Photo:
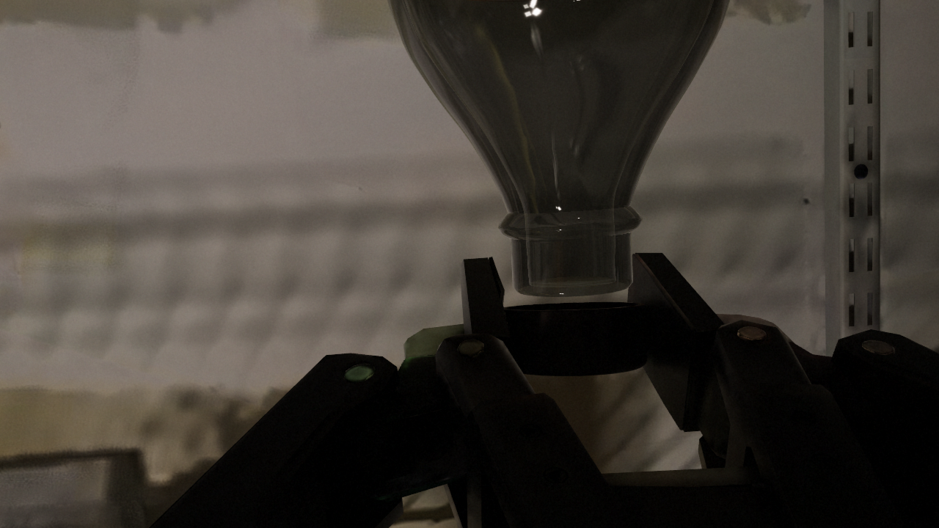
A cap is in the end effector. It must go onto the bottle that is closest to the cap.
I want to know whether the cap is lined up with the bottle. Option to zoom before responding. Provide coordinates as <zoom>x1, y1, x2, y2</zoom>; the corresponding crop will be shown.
<zoom>450, 200, 670, 420</zoom>
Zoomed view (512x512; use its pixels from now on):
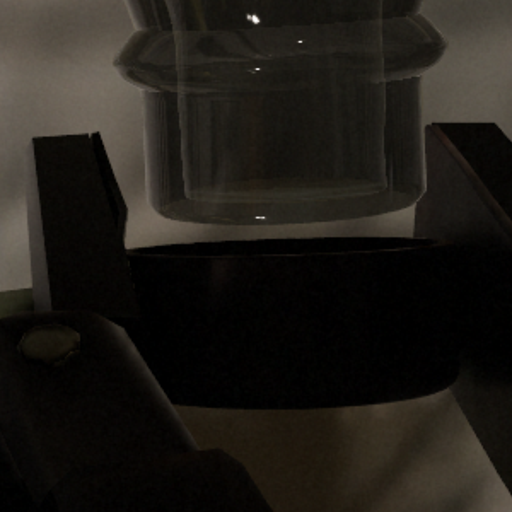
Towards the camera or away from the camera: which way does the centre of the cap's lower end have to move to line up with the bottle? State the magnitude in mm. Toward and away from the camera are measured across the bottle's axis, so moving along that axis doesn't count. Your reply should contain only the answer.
towards, 1 mm
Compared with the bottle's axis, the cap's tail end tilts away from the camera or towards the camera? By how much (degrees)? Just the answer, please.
towards, 6°
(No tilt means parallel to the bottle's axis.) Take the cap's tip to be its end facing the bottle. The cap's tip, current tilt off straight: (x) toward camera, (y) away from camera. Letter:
y
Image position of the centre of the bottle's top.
(283, 206)
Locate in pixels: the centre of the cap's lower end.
(284, 246)
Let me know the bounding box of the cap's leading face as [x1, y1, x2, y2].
[116, 236, 455, 256]
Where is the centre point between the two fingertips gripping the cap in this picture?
(259, 221)
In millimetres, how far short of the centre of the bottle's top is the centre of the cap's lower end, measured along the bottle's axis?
4 mm
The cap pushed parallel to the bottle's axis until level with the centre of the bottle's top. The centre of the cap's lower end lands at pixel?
(283, 205)
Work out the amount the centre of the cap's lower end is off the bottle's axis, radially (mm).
1 mm
